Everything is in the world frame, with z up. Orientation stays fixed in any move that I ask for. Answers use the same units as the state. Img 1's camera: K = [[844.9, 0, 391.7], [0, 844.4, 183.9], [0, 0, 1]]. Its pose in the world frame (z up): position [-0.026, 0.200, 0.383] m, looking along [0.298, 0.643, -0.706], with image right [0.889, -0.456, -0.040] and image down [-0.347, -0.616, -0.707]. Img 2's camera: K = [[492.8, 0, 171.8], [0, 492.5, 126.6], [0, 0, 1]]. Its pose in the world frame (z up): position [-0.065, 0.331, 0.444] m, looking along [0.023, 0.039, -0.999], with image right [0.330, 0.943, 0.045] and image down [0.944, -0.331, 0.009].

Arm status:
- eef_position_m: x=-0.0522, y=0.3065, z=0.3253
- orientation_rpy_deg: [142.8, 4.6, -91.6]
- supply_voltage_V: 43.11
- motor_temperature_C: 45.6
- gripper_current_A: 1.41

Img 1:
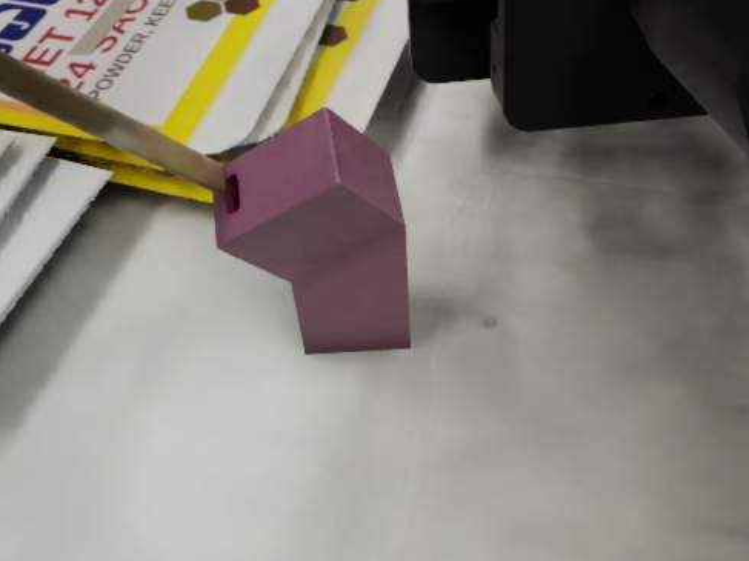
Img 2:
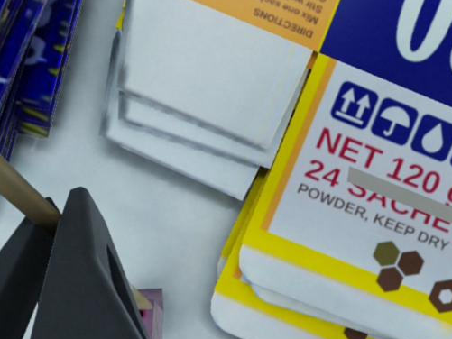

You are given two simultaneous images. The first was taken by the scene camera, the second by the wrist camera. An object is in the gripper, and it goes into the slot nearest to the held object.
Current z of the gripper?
0.3253

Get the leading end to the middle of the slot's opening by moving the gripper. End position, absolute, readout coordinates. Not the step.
x=-0.0515, y=0.3024, z=0.3250

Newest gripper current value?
1.41 A
